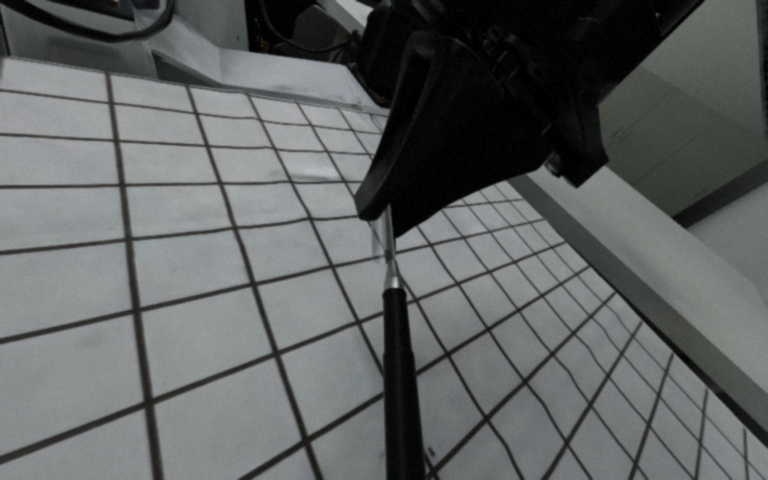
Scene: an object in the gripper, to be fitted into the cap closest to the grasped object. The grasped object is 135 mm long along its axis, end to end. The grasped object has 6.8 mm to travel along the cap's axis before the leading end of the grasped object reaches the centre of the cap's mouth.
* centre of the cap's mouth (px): (383, 257)
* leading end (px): (392, 262)
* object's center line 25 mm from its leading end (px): (396, 319)
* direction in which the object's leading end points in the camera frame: [-0.03, -0.69, 0.73]
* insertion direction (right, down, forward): [-0.05, -0.74, 0.67]
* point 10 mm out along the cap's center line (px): (384, 277)
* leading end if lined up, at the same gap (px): (384, 270)
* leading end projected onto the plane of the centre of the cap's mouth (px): (391, 248)

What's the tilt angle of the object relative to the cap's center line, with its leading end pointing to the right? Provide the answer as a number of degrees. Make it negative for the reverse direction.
1

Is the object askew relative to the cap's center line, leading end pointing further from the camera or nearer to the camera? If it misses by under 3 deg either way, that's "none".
further

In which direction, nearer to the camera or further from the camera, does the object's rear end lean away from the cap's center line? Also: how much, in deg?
5 deg nearer

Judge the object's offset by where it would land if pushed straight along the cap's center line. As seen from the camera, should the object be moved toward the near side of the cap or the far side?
far

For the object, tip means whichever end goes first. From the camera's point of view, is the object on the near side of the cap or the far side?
The near side.
